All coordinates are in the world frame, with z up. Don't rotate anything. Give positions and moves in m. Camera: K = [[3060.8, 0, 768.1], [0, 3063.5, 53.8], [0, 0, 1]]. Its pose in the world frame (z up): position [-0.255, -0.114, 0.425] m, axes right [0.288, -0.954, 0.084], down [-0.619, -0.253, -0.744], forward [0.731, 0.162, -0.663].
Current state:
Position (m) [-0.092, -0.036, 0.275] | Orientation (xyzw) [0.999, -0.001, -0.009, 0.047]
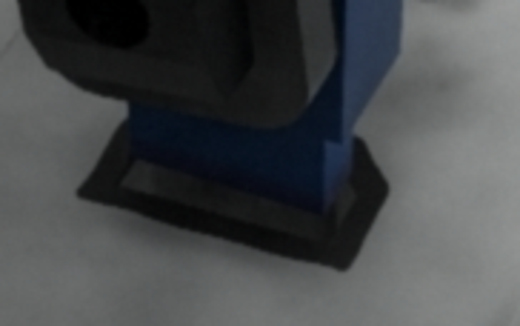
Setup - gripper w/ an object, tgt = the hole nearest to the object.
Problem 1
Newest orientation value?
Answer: [0.999, -0.001, -0.009, 0.047]

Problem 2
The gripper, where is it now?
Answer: [-0.092, -0.036, 0.275]
